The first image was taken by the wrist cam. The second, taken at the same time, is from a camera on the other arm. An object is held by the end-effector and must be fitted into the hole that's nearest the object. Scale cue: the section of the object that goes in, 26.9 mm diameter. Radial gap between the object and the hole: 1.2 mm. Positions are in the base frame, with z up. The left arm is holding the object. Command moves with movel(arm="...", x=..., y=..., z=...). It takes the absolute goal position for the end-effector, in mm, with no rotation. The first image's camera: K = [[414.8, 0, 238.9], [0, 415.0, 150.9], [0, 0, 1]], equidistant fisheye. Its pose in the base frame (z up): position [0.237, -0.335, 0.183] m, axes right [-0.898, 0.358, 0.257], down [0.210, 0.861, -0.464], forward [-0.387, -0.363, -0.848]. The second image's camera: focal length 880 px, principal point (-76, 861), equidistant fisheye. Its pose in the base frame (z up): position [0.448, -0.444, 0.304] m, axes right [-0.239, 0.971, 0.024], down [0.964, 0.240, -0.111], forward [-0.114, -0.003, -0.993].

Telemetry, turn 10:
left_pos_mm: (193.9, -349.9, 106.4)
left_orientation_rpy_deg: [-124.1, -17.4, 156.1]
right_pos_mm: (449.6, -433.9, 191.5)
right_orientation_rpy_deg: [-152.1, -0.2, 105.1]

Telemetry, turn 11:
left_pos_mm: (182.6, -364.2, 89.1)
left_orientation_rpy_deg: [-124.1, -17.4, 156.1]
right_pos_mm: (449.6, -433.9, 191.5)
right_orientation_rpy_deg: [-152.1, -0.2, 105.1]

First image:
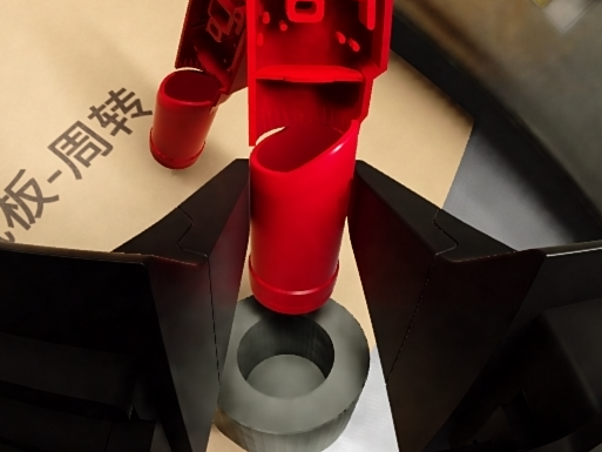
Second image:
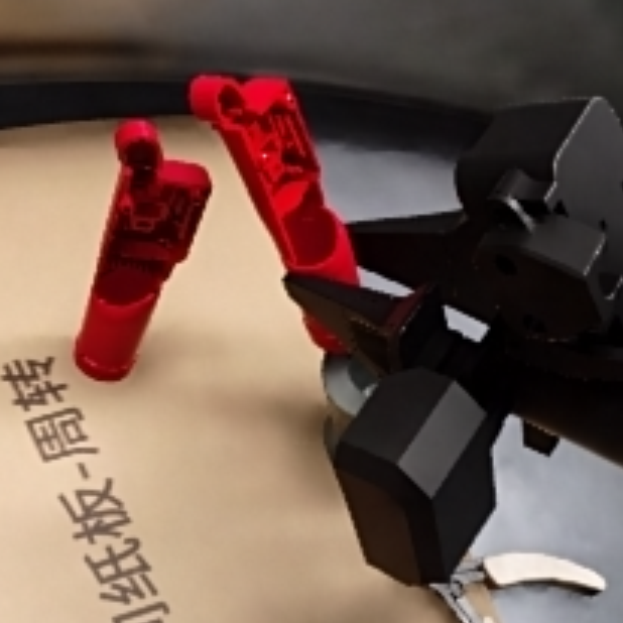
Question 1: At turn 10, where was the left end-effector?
(193.9, -349.9, 106.4)
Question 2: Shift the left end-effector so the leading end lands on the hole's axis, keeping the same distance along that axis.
movel(arm="left", x=193.9, y=-350.1, z=96.1)
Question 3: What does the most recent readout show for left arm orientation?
[-124.1, -17.4, 156.1]
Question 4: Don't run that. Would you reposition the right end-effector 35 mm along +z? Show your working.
Now at (449.6, -433.9, 191.5)
Move by (0.0, 0.0, 35.0)
x: 449.6 + 0.0 = 449.6
y: -433.9 + 0.0 = -433.9
z: 191.5 + 35.0 = 226.5
Final answer: movel(arm="right", x=449.6, y=-433.9, z=226.5)
